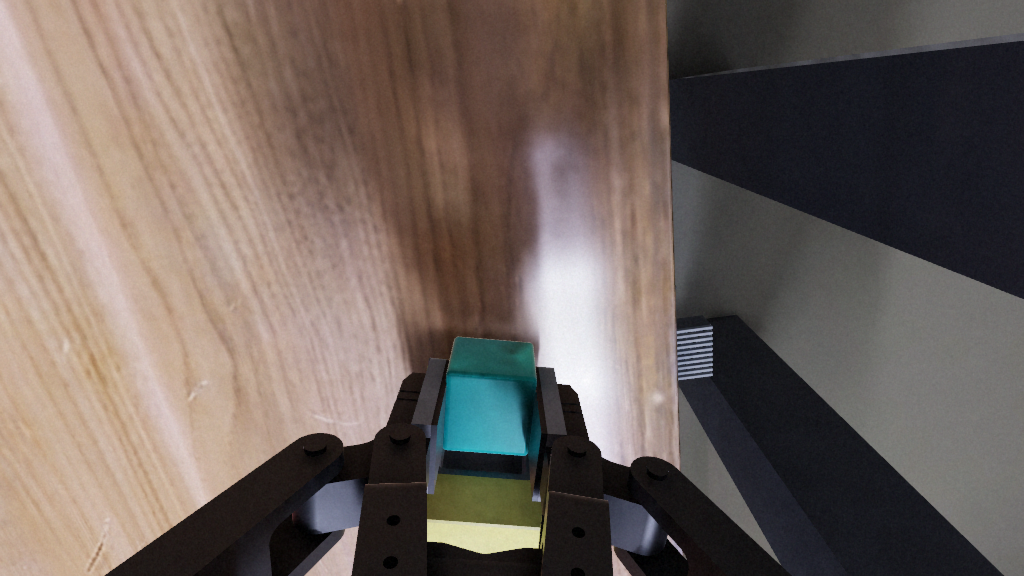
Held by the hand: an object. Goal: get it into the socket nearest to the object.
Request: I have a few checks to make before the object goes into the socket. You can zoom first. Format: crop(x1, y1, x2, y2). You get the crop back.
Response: crop(410, 320, 620, 530)
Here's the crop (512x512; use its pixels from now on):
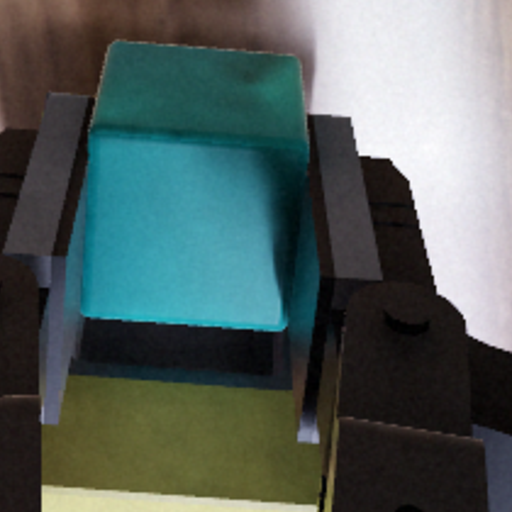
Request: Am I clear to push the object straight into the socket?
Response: Not yet. Swing the object's rear end 21.6° toward the viewer, pivoting on its leading end. Shift the object 0.28 cm away from the viewer. Then guide it straight in.
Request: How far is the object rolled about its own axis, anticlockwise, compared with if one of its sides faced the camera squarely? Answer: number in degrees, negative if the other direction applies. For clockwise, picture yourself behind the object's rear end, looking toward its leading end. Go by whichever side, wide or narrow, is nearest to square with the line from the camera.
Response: +0.8
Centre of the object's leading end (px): (186, 267)
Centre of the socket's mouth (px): (183, 277)
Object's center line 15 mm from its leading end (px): (195, 169)
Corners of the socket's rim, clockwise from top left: (94, 189), (285, 204), (283, 376), (68, 360)
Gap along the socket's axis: 0.66 cm
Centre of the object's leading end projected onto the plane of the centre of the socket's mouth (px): (184, 295)
